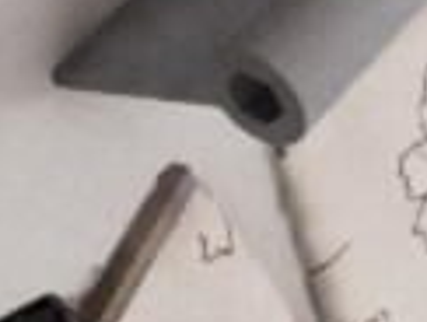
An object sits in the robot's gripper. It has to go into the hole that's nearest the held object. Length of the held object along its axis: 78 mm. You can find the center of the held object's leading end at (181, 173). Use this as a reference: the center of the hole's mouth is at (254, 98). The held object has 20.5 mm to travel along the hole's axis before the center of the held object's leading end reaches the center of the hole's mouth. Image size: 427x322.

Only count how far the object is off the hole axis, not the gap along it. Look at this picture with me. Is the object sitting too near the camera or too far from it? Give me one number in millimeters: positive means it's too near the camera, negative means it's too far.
+1.7 mm

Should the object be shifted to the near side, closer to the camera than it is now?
No

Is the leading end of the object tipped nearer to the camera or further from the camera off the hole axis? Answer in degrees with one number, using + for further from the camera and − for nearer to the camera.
13

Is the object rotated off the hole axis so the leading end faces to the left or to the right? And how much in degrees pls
Left, 11 deg

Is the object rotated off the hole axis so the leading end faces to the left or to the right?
Left
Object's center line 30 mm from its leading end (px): (102, 309)
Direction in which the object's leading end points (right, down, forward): [0.45, -0.73, 0.52]
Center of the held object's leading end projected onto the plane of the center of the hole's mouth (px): (257, 93)
